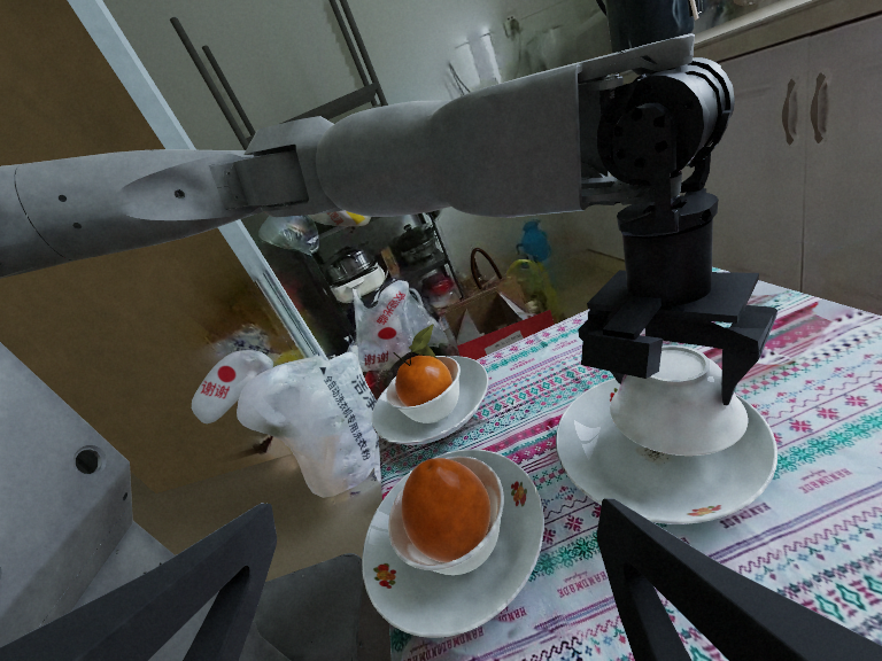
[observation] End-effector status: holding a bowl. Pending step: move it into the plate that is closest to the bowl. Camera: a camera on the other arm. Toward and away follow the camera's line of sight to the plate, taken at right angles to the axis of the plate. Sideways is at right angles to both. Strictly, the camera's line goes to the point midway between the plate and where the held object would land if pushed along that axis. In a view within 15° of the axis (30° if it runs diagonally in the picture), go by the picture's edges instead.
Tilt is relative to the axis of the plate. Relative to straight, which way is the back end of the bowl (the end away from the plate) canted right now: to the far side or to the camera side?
Far side

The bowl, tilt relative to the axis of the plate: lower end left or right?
left

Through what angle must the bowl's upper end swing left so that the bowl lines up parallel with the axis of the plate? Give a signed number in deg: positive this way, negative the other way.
+4

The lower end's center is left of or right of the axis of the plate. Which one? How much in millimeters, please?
right, 20.7 mm

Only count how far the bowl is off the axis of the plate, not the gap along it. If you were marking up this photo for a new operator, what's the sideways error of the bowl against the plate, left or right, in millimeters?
Right, 20.7 mm

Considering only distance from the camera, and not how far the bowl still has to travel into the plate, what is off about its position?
It is too far from the camera

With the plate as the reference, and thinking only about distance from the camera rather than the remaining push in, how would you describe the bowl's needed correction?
Closer to the camera
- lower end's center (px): (673, 411)
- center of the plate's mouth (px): (651, 433)
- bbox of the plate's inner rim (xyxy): [558, 373, 773, 519]
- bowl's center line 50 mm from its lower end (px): (672, 368)
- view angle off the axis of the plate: 43 degrees
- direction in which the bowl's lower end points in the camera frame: [0.29, 0.85, 0.44]
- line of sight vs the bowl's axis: 48 degrees
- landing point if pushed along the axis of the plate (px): (674, 415)
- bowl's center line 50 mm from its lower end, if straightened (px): (668, 370)
